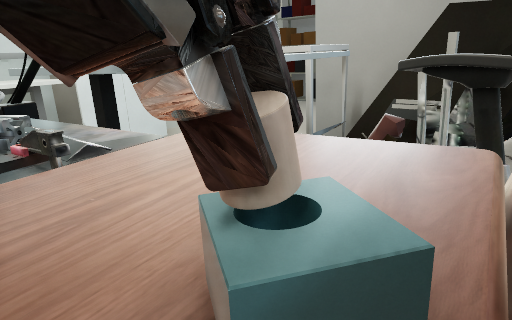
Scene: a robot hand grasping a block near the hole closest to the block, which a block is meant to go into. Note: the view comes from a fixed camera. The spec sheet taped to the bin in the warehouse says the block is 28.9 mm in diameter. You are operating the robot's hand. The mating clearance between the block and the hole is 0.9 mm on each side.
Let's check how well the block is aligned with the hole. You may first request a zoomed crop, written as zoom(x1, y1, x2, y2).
zoom(170, 100, 370, 300)
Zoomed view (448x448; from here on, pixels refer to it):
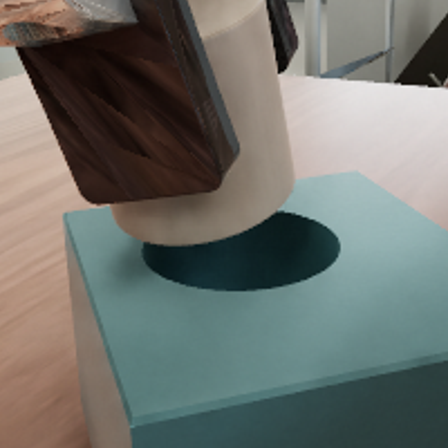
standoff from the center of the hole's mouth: 8.3 mm

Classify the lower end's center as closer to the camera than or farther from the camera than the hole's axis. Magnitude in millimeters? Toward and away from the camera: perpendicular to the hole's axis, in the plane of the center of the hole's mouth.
farther, 2.0 mm

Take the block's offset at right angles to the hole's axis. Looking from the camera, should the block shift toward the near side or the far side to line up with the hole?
Near side
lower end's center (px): (203,191)
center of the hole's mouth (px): (240,245)
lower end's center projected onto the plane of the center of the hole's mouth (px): (205,241)

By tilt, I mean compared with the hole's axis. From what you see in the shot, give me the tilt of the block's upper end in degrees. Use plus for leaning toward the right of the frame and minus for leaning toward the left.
-9°

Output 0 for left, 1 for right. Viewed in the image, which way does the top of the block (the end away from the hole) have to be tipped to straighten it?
1

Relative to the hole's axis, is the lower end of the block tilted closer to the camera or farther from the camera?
farther
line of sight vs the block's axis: 59°
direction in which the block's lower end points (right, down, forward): [0.21, 0.87, 0.45]

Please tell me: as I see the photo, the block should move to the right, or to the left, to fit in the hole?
To the right

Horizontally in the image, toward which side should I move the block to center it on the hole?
The right.
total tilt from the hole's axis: 14°
